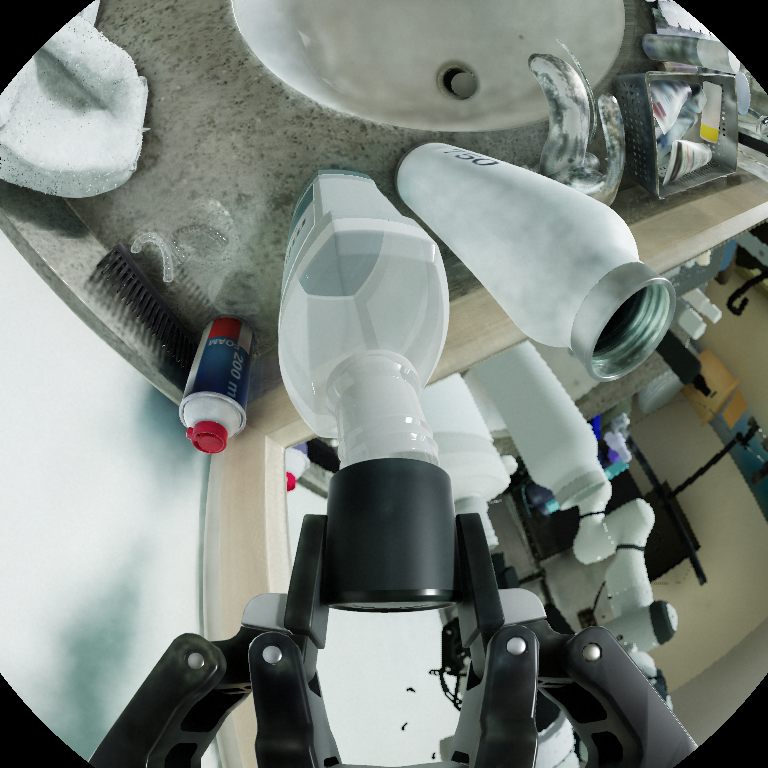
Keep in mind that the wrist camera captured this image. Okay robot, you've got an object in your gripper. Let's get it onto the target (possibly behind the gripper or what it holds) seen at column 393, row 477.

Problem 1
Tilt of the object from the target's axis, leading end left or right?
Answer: right
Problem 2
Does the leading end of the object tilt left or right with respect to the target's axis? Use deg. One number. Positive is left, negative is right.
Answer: -11
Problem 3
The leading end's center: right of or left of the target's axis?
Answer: left
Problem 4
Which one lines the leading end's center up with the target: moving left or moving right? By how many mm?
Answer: 2.0 mm right
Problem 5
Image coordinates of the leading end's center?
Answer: (390, 487)
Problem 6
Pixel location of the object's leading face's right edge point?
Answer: (451, 482)
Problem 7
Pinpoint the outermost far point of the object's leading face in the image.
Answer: (395, 510)
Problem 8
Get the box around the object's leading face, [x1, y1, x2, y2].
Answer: [328, 456, 450, 510]
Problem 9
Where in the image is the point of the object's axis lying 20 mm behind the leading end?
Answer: (391, 543)
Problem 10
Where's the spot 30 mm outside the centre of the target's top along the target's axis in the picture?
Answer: (413, 557)
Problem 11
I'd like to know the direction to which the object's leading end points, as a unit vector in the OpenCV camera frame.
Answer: [-0.01, -0.72, 0.69]
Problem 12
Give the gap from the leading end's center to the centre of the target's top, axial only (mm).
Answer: 4.8
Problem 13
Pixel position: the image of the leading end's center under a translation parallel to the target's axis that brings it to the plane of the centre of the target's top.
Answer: (387, 475)
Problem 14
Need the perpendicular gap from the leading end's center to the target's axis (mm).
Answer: 3.0
